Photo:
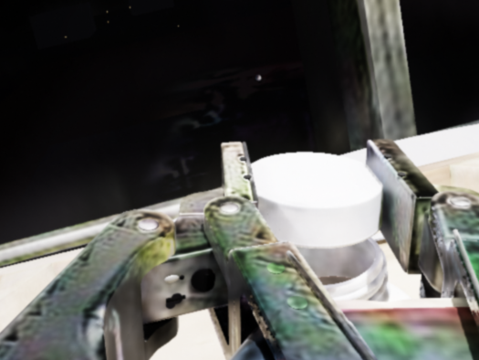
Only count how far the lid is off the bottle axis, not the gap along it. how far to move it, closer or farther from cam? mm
farther, 3.2 mm

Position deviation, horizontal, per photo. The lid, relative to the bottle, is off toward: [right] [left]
Left

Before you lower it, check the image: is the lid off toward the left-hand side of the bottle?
Yes

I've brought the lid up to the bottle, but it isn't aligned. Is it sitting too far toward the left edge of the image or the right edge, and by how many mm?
The left edge, 1.3 mm

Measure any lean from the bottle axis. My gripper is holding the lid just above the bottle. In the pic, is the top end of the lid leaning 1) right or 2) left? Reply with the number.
1

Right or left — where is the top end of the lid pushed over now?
It is pushed over to the right.
